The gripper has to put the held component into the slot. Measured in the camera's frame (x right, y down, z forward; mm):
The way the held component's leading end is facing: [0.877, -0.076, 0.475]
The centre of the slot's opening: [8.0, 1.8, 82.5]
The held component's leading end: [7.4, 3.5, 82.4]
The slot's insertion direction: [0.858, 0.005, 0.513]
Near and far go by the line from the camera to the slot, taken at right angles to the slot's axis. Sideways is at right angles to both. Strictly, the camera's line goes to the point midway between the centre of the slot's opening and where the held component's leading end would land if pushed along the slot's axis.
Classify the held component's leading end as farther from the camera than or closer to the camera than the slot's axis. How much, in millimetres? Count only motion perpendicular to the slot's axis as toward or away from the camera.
0 mm

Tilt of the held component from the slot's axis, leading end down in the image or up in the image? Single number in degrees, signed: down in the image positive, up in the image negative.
-5

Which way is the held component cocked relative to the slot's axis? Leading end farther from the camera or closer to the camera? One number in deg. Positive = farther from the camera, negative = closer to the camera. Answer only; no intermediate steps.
-3

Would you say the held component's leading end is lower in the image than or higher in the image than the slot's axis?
Lower
